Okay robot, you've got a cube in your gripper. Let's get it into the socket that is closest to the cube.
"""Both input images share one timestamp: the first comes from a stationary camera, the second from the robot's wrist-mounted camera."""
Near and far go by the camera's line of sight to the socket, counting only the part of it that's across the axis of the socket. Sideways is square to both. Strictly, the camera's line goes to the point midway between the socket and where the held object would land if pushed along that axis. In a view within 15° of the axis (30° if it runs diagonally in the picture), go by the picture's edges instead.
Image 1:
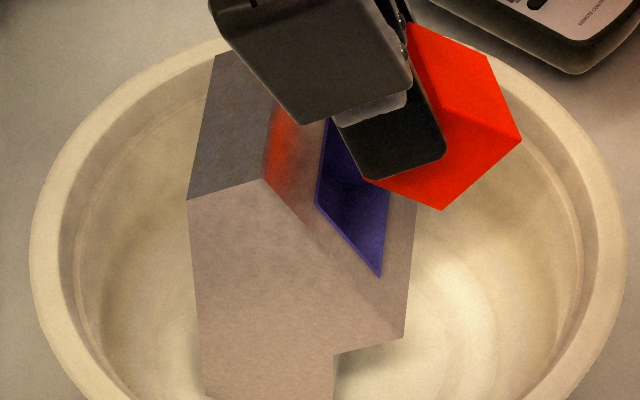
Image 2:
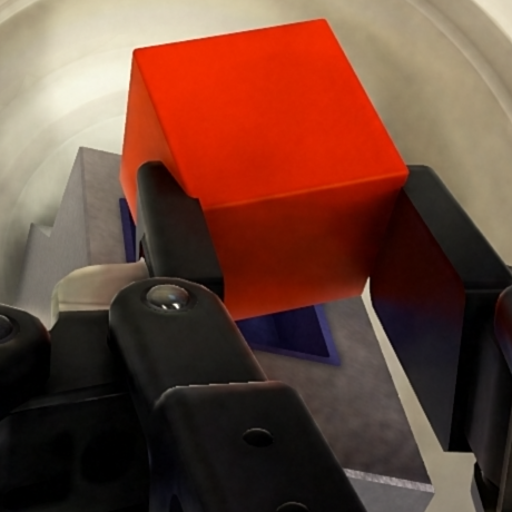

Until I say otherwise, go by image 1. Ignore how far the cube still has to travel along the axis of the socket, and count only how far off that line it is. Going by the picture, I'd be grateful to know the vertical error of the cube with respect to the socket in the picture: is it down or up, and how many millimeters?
Up, 7.3 mm
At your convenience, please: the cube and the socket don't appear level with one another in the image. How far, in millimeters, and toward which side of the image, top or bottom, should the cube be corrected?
Toward the bottom, 7.3 mm
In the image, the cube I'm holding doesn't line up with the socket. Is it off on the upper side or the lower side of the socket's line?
upper
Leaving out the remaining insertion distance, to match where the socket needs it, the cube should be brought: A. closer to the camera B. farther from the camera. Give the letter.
B
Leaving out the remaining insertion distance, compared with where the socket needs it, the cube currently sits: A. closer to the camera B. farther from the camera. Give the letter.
A
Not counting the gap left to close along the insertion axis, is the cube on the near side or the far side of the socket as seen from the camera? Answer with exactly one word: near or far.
near
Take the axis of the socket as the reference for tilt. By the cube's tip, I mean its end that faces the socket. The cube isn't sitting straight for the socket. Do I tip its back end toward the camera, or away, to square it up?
Away
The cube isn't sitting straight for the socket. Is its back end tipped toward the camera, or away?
Toward
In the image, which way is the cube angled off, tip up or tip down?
Tip down
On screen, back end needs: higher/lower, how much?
Lower, 23°
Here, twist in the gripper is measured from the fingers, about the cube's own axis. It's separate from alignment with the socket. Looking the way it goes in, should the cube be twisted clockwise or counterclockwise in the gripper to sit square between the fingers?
It should be twisted clockwise in the gripper.
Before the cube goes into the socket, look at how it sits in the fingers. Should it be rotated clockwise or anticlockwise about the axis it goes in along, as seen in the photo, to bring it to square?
It should be rotated clockwise.
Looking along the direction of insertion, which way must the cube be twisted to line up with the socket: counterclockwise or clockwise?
clockwise
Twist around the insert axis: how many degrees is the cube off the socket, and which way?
15°, counterclockwise
